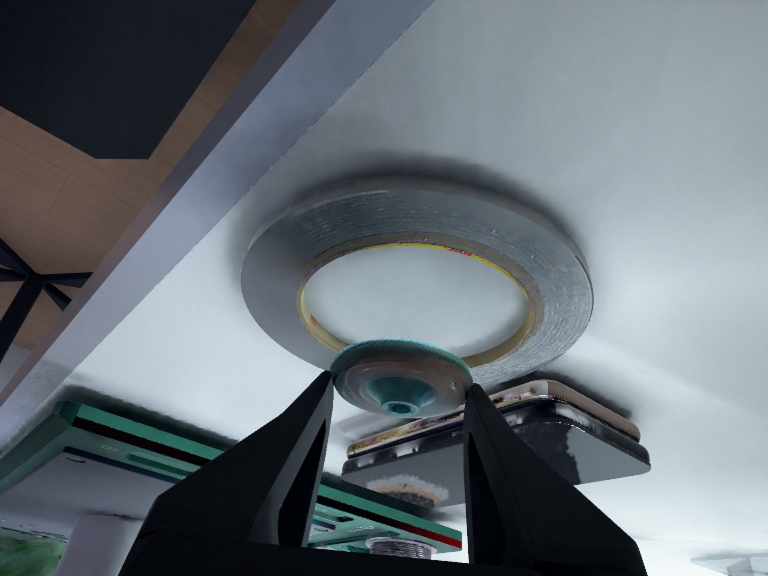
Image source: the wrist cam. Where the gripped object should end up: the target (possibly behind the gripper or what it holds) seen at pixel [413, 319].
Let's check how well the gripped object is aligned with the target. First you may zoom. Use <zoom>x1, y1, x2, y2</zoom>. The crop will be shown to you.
<zoom>200, 40, 650, 490</zoom>
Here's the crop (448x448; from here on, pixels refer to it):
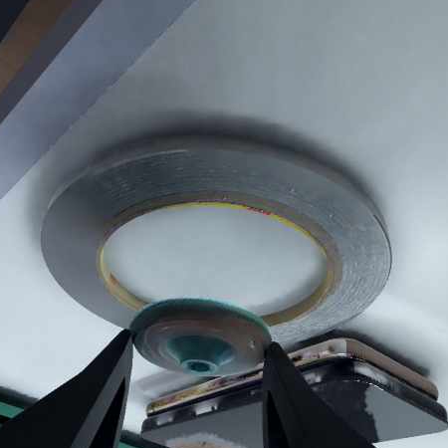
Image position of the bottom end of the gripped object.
[200, 326]
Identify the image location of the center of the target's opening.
[212, 278]
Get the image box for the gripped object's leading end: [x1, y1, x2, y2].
[135, 292, 267, 355]
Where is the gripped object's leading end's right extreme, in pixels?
[267, 333]
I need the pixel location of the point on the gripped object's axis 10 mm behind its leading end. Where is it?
[198, 356]
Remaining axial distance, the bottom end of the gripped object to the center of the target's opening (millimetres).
23.6 mm
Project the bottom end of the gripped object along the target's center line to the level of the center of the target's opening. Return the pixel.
[206, 264]
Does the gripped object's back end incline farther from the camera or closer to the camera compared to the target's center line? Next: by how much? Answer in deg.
0°
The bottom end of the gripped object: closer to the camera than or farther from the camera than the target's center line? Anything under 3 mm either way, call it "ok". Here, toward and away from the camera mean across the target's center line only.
Closer
